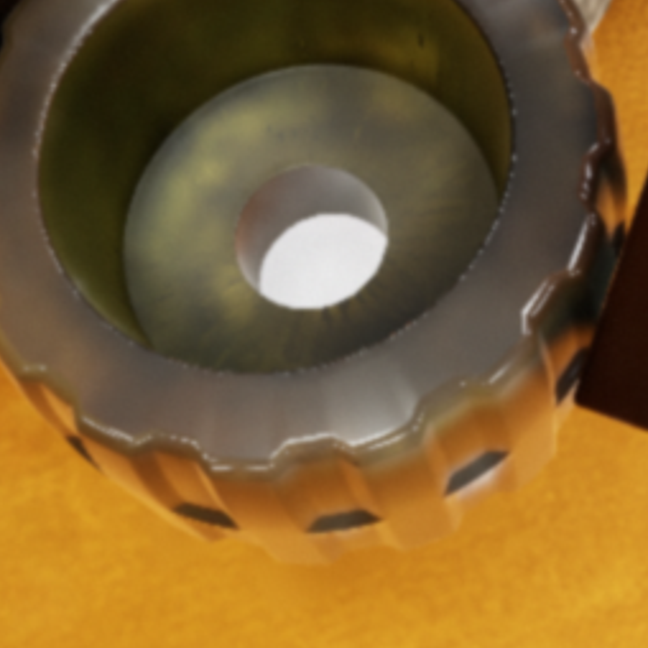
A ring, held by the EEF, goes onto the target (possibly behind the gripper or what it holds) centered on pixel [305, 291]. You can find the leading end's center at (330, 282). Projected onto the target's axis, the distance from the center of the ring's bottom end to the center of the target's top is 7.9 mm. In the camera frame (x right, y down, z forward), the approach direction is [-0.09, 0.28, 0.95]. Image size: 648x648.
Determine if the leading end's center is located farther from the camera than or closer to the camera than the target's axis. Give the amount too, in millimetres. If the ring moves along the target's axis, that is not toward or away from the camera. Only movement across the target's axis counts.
closer, 2.0 mm
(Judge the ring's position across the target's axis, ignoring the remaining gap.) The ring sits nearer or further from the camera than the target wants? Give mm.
Nearer, 2.0 mm.
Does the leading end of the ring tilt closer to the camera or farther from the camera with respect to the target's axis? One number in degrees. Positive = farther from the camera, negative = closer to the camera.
1
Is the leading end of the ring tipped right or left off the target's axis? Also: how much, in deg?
right, 11°
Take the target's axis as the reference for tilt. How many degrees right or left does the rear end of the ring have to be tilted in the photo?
11° right.
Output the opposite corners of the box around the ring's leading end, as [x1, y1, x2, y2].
[56, 33, 617, 563]
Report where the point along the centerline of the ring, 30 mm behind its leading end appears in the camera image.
(274, 152)
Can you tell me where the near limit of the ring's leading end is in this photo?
(314, 566)
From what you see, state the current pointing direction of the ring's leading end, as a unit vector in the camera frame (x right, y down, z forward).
[0.11, 0.28, 0.96]
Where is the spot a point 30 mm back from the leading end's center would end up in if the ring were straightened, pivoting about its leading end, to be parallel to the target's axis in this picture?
(342, 149)
